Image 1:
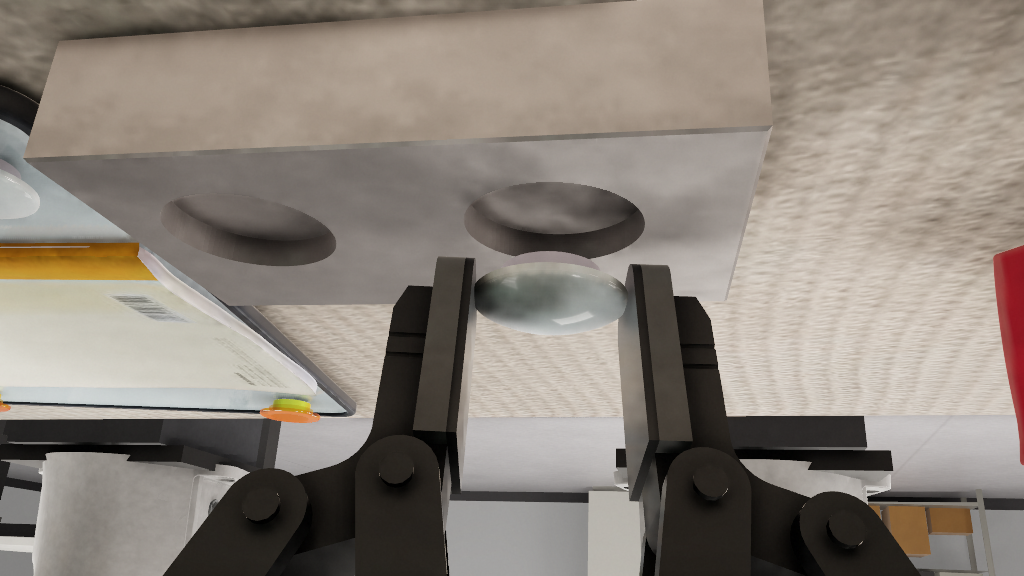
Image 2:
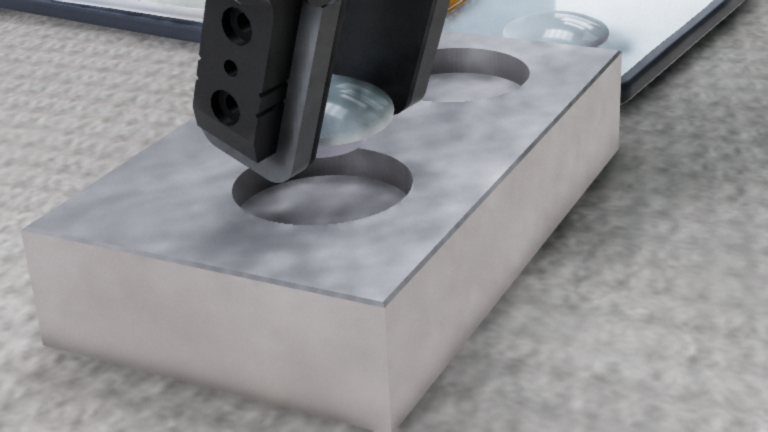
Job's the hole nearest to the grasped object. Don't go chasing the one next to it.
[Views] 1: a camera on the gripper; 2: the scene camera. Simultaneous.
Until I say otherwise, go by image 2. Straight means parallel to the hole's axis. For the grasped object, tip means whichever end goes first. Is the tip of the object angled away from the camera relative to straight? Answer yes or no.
yes

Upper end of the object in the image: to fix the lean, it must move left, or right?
left

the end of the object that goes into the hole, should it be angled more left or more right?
right

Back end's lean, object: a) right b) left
a

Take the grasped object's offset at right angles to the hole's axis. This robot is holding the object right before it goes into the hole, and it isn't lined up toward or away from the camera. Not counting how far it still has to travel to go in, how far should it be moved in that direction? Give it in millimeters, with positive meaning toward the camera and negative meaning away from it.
+0.7 mm
